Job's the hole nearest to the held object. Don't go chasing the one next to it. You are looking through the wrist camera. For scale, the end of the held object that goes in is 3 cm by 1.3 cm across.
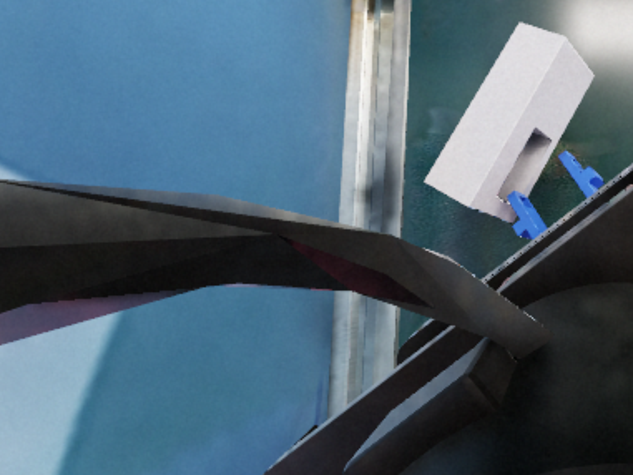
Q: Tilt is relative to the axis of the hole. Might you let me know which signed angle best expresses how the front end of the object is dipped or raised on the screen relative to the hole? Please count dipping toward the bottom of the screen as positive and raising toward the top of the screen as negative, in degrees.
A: -26.9°
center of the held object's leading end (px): [540, 175]
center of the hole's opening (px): [525, 167]
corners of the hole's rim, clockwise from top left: [535, 126], [552, 140], [515, 207], [494, 197]
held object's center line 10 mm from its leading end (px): [553, 194]
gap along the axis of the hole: 8.5 mm
